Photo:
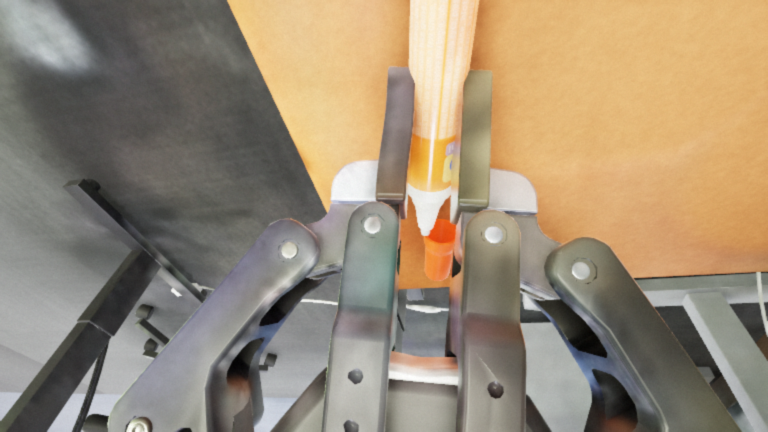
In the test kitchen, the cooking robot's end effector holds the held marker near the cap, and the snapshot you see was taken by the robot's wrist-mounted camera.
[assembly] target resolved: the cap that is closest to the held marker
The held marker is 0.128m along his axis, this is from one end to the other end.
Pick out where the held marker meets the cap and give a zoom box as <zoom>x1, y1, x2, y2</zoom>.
<zoom>370, 150, 500, 280</zoom>
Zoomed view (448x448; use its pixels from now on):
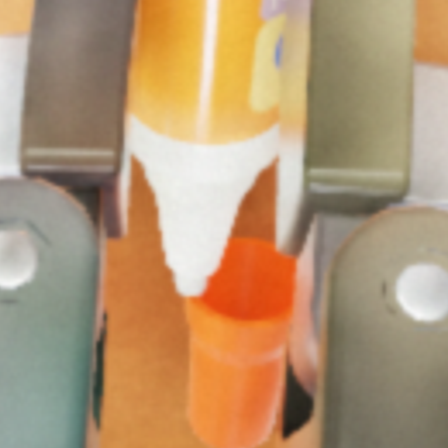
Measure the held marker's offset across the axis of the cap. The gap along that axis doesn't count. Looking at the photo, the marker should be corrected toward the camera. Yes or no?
No
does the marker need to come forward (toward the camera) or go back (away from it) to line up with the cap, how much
back, 6.0 mm
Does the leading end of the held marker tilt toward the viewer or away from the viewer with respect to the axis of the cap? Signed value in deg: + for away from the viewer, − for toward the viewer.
1
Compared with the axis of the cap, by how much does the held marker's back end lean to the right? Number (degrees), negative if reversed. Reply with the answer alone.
1
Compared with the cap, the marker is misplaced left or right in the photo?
Left
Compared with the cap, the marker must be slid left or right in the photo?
Right
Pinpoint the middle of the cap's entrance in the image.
(246, 280)
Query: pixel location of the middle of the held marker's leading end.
(190, 288)
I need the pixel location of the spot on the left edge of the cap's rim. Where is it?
(192, 275)
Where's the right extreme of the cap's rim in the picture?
(300, 285)
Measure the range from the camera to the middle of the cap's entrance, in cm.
14.7 cm
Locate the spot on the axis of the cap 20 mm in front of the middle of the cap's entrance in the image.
(260, 154)
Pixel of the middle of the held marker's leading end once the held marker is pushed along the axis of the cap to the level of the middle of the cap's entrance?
(188, 312)
